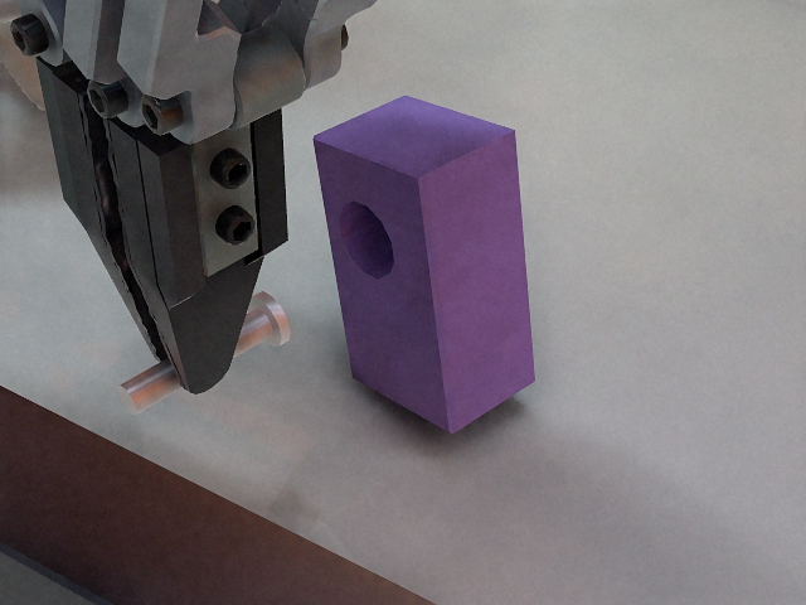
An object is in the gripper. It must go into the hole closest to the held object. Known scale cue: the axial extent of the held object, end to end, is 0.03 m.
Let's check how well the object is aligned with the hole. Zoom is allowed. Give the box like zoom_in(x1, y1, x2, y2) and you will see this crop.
zoom_in(110, 50, 570, 510)
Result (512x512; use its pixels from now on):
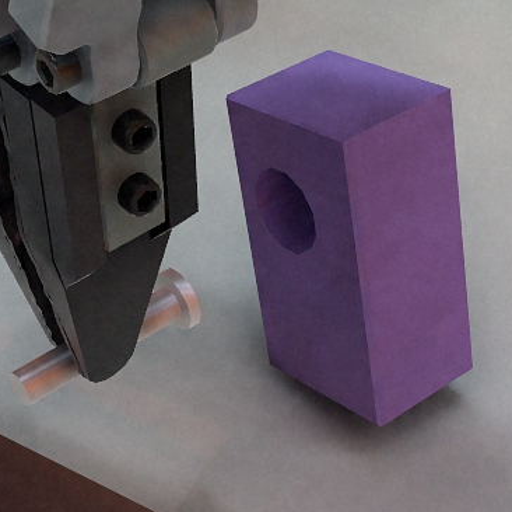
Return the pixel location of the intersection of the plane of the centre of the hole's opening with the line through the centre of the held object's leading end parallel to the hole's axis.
[309, 228]
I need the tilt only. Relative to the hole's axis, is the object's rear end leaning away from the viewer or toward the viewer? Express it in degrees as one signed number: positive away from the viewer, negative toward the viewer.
+2
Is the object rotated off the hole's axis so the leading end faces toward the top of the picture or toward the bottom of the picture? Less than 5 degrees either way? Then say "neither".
neither
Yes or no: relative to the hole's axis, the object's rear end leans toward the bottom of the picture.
Yes
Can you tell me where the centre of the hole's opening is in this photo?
[284, 211]
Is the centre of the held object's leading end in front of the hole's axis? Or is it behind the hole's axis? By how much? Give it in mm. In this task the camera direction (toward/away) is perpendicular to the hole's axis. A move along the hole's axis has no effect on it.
5 mm in front
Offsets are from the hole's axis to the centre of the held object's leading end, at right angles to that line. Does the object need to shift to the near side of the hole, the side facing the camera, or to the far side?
far
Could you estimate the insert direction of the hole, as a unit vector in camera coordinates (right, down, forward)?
[0.75, -0.41, 0.52]
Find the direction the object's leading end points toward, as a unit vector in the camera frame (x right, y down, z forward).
[0.75, -0.45, 0.49]
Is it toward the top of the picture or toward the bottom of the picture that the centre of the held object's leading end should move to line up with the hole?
Up
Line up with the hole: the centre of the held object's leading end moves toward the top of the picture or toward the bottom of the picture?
Up
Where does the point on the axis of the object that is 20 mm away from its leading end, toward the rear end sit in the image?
[75, 356]
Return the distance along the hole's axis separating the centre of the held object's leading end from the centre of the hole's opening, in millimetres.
27
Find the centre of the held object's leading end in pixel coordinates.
[181, 296]
